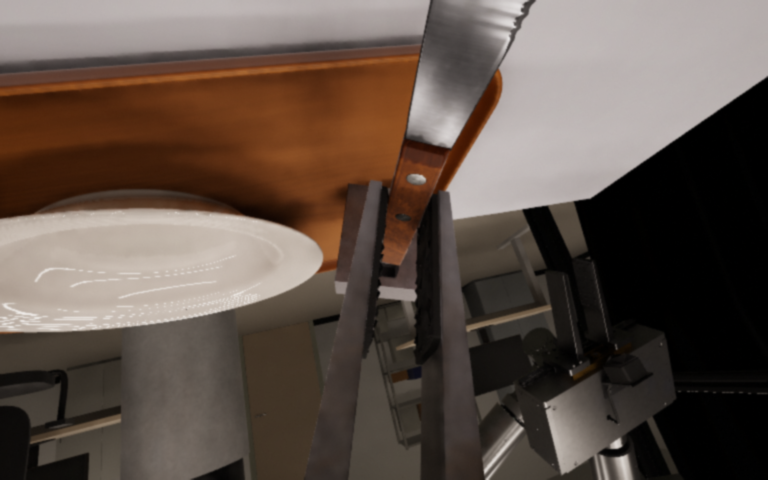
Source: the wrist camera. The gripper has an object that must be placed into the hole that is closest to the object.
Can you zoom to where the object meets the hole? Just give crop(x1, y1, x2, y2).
crop(320, 210, 430, 320)
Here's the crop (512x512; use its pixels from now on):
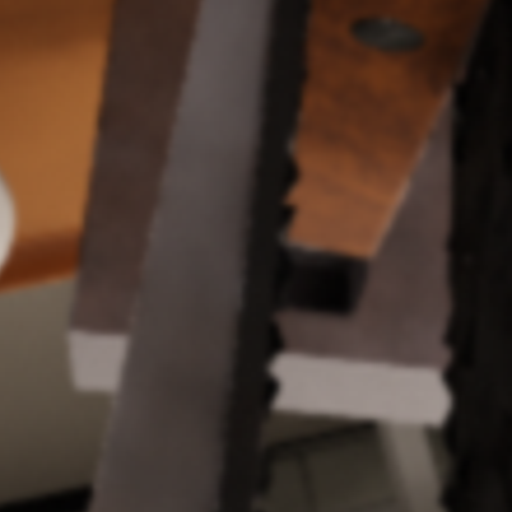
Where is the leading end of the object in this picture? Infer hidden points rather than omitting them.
x=322, y=210
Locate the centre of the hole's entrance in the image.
x=298, y=263
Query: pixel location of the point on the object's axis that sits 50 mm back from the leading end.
x=382, y=34
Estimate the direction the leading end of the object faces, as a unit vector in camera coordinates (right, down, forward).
[-0.09, 0.34, 0.94]
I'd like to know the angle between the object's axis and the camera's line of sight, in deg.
18°
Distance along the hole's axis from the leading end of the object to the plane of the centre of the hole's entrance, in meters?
0.0285 m
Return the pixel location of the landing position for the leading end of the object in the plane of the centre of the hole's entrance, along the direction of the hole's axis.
x=297, y=281
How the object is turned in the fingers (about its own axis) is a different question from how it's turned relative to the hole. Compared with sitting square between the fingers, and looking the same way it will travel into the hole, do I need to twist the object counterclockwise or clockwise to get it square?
counterclockwise
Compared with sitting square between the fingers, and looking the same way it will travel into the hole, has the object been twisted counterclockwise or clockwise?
clockwise
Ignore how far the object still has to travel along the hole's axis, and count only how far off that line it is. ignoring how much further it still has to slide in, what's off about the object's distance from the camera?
it's too close
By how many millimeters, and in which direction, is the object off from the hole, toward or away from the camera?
2.4 mm toward the camera
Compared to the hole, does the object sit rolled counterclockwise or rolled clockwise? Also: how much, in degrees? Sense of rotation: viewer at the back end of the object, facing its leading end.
clockwise, 7°
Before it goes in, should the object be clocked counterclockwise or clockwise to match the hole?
counterclockwise
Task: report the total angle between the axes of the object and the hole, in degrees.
2°
